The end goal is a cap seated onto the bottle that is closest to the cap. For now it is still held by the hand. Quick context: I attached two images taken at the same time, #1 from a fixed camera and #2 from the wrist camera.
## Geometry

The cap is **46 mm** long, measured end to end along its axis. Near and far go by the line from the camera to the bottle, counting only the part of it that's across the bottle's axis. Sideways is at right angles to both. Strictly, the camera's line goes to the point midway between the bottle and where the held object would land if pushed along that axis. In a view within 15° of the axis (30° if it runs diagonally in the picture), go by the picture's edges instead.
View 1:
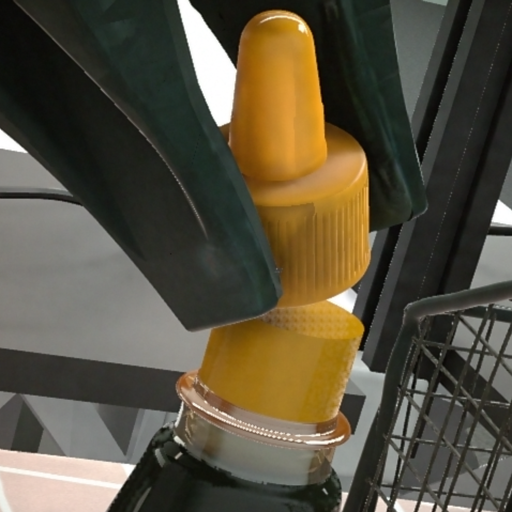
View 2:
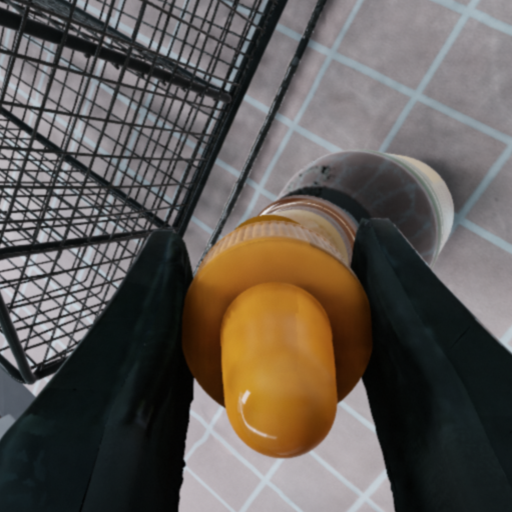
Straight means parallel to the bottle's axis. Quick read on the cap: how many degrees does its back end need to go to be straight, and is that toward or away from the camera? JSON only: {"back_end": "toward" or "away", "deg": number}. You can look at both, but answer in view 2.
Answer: {"back_end": "away", "deg": 21}

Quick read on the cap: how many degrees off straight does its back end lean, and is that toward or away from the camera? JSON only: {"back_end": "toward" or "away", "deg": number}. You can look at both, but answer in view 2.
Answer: {"back_end": "toward", "deg": 21}

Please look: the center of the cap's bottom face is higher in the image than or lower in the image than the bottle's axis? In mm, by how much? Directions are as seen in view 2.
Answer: Lower, 5 mm

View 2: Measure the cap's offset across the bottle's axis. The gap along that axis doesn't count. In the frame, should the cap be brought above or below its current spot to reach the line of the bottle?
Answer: Above

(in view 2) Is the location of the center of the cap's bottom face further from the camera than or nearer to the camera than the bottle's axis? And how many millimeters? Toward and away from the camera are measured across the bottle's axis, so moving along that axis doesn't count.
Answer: Nearer, 2 mm

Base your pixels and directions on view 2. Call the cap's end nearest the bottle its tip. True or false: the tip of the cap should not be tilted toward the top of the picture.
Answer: True

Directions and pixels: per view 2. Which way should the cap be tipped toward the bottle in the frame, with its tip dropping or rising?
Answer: dropping
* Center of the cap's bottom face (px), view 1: [277, 256]
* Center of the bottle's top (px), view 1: [293, 309]
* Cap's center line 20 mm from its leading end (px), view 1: [277, 156]
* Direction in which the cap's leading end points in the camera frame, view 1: [0.01, 0.81, 0.58]
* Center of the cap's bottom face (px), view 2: [272, 301]
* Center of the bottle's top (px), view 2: [271, 273]
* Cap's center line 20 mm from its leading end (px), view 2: [274, 335]
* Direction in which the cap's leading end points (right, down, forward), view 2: [0.09, -0.12, 0.99]
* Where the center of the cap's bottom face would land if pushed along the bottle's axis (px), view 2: [289, 291]
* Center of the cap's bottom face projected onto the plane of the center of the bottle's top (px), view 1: [263, 302]

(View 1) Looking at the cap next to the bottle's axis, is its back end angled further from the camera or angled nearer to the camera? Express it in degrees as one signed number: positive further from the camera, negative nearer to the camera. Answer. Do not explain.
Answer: -20
